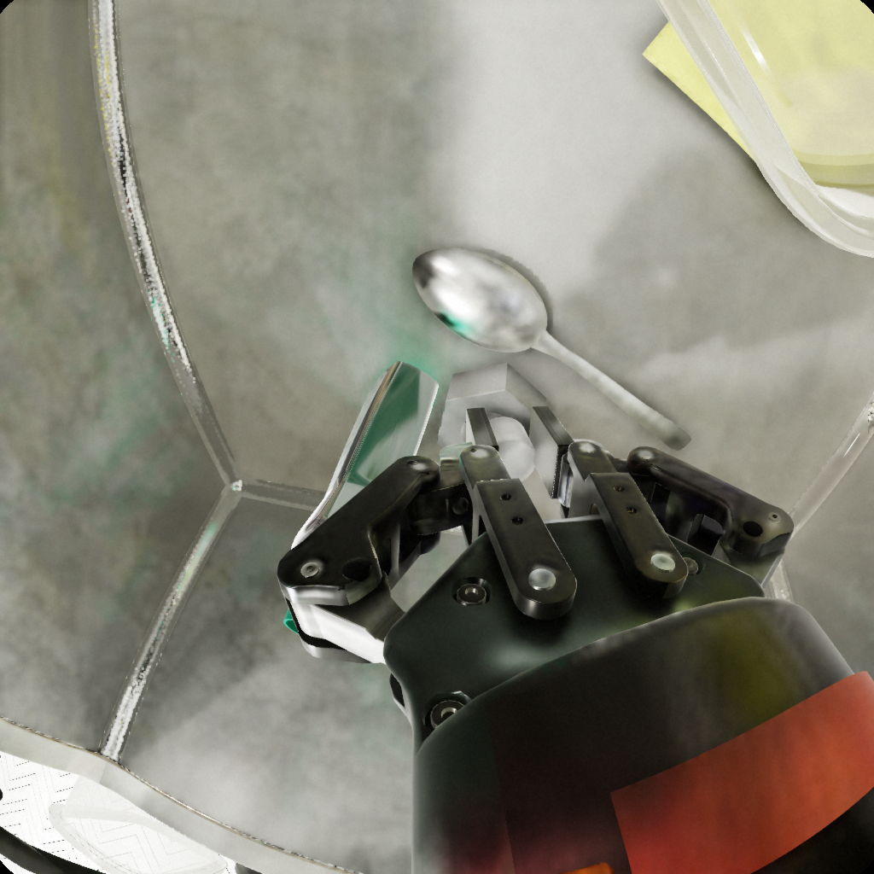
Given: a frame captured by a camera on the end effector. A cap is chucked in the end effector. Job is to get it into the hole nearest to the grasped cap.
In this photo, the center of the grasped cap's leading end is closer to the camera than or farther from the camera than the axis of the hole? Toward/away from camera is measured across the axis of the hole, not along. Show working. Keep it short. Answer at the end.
Leading end at [500, 440], hole at [489, 434]
Gap along the axis ≈ 4.4 mm
Pushed straight in, it lands at [500, 433]
Its miss has a component of 2.7 px closer to the camera
Scale that way ≈ 1.66 px/mm
Offset = 2.7 / 1.66 = 1.6 mm
Answer: closer
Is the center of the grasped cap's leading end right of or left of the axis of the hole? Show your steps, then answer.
Leading end at [500, 440], hole at [489, 434]
Gap along the axis ≈ 4.4 mm
Pushed straight in, it lands at [500, 433]
Its miss has a component of 10.6 px right
Scale that way ≈ 2.25 px/mm
Offset = 10.6 / 2.25 = 4.7 mm
Answer: right
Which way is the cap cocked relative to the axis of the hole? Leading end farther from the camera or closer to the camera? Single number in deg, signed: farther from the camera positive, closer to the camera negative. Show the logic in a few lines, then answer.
Leading end at [500, 440]
10 mm back along its center line: [505, 453]
If it were straight, that would be at [498, 456]
The difference has a component of 3.3 px closer to the camera
At about 1.7 px/mm, that's 3.3 / 1.7 = 1.9 mm
Its back end leans asin(1.9 / 10) = 11° that way, so its leading end points farther from the camera
Answer: 11
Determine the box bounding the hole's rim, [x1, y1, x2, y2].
[461, 412, 518, 455]
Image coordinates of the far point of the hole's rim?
[487, 455]
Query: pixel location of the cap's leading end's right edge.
[525, 439]
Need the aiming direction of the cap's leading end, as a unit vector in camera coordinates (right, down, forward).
[-0.09, -0.53, 0.85]
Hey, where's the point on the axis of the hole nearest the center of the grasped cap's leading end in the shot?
[489, 441]
